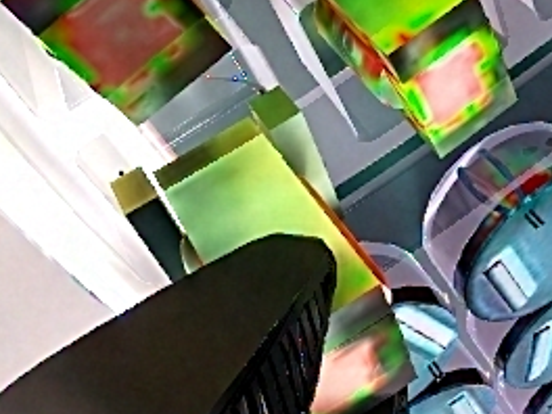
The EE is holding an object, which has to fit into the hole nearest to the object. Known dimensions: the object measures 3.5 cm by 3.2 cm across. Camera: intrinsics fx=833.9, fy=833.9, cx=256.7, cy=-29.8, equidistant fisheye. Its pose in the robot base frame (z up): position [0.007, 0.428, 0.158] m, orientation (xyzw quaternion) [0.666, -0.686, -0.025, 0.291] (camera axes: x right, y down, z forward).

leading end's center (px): [214, 174]
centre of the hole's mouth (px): [208, 163]
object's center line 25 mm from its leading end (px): [270, 258]
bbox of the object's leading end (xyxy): [117, 88, 300, 251]
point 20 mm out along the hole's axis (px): [245, 230]
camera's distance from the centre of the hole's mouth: 16.5 cm
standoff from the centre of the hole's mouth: 3.4 mm
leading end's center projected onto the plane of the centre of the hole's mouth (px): [208, 163]
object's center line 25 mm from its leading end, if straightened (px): [262, 261]
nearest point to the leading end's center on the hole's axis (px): [214, 174]

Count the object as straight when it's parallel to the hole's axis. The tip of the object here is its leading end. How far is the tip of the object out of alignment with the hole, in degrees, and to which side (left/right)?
3 degrees, left

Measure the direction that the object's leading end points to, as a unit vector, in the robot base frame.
[-0.02, 0.06, -1.00]

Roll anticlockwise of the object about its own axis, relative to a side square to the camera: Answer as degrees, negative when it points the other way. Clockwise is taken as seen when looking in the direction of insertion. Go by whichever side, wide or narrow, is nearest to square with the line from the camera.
-3

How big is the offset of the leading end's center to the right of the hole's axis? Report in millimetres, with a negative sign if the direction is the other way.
0.0

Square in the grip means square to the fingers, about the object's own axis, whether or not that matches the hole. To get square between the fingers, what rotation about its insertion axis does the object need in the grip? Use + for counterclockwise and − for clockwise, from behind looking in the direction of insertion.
6°

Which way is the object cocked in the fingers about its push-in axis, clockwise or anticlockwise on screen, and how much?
clockwise, 6°

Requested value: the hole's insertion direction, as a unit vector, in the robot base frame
[0.00, 0.00, -1.00]

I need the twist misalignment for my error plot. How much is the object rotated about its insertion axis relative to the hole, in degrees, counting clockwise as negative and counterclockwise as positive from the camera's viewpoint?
-5°
